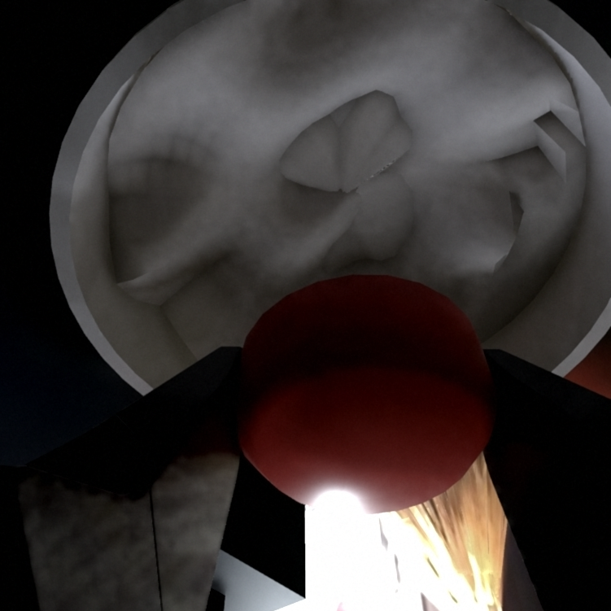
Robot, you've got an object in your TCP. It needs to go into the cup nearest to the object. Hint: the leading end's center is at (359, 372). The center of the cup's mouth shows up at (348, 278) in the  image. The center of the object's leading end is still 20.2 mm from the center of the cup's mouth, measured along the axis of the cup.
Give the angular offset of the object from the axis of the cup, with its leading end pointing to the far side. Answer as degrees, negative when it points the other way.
2

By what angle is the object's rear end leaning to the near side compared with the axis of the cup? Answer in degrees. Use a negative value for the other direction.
2

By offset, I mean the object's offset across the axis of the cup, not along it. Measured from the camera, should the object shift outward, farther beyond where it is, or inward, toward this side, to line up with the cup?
Inward

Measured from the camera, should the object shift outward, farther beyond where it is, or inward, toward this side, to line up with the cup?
Inward

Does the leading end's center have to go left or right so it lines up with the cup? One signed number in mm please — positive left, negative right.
0.3

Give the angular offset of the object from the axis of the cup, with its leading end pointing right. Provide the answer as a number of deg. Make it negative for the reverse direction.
0

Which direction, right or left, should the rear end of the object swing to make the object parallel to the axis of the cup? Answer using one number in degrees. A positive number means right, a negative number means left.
0

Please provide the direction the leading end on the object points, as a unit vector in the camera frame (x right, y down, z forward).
[0.00, -0.62, 0.78]

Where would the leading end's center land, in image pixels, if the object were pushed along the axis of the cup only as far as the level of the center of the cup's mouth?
(351, 299)
